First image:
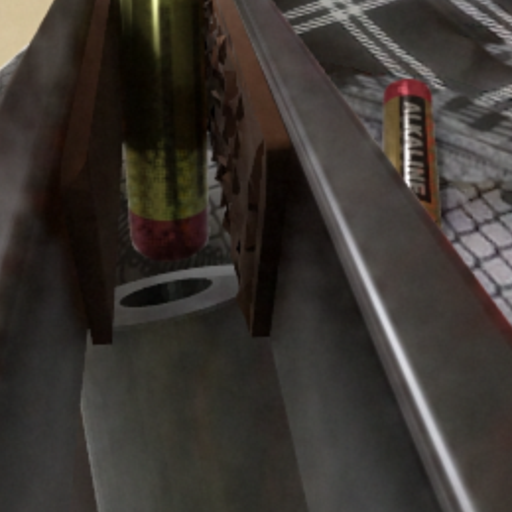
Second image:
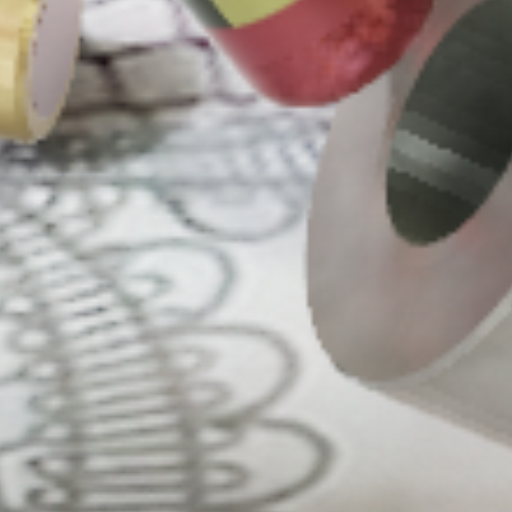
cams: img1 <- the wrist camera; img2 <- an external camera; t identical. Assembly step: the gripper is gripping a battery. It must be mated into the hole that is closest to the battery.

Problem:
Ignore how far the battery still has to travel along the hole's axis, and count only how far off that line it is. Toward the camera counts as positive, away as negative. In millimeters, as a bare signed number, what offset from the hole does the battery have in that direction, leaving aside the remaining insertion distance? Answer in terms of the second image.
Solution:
-1.9
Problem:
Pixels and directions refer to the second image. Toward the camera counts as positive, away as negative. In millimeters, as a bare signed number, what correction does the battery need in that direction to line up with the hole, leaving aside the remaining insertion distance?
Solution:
1.9
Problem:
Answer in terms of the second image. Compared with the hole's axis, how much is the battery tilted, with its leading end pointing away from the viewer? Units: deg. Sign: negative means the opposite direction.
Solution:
3.8
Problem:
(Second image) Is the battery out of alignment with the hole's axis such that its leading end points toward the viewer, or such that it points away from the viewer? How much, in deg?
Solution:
3.8° away
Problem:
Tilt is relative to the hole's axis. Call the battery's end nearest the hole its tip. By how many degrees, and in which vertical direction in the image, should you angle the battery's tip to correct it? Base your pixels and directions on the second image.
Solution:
24.4° up
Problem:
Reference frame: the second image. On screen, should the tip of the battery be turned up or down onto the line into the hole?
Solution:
up
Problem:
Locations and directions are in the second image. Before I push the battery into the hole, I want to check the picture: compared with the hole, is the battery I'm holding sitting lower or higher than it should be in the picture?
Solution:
higher
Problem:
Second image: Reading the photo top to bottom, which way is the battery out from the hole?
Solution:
Toward the top
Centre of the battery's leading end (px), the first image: (170, 249)
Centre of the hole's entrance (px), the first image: (165, 291)
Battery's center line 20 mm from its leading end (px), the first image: (165, 141)
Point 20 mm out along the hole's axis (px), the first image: (143, 176)
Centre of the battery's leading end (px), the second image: (367, 54)
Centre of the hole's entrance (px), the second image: (463, 119)
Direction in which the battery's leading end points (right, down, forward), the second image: [0.55, 0.71, 0.44]
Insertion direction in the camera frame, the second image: [0.81, 0.38, 0.44]
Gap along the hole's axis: 6.7 mm
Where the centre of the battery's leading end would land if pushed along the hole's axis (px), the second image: (458, 95)
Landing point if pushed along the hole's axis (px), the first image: (178, 289)
